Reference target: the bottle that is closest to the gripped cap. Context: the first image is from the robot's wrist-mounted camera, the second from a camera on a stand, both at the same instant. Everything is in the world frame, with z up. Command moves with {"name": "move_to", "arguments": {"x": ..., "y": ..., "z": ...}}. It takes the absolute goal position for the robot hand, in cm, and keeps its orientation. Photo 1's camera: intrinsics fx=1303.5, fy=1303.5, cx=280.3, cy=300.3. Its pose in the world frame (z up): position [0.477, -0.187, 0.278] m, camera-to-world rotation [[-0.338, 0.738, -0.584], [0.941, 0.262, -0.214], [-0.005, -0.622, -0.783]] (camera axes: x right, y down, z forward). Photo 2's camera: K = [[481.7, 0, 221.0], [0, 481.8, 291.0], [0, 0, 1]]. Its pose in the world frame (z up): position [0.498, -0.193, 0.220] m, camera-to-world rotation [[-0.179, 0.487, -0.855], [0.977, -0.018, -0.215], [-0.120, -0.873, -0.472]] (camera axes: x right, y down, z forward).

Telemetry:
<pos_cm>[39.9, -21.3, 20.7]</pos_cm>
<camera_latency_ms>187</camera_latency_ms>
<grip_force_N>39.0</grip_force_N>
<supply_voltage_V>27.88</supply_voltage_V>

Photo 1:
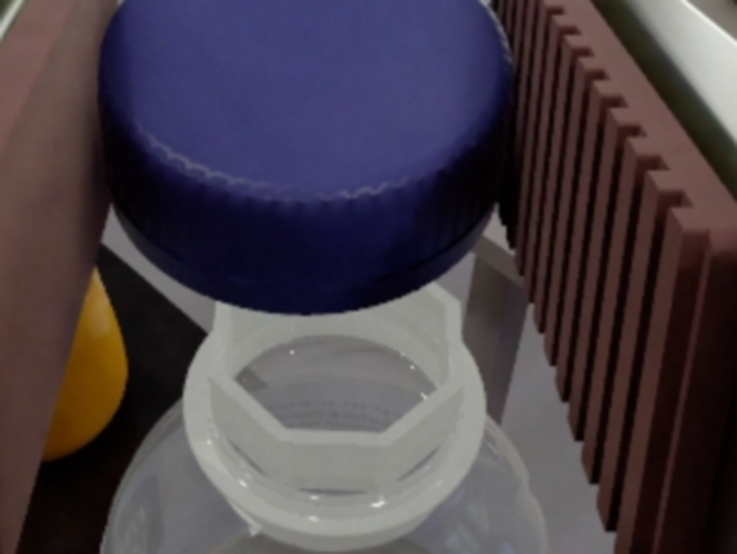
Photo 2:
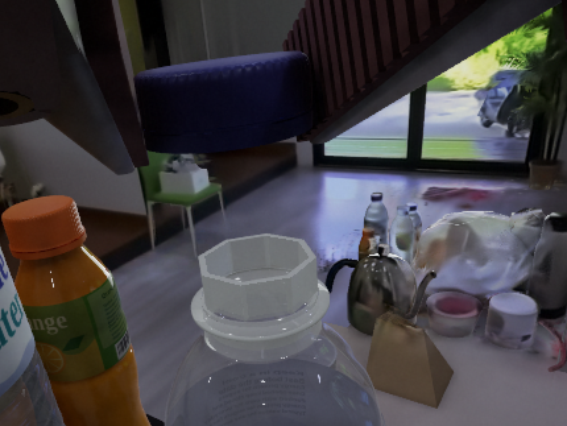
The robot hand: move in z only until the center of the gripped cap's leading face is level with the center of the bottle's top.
{"name": "move_to", "arguments": {"x": 39.9, "y": -21.3, "z": 18.0}}

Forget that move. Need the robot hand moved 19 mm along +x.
{"name": "move_to", "arguments": {"x": 41.8, "y": -21.3, "z": 20.7}}
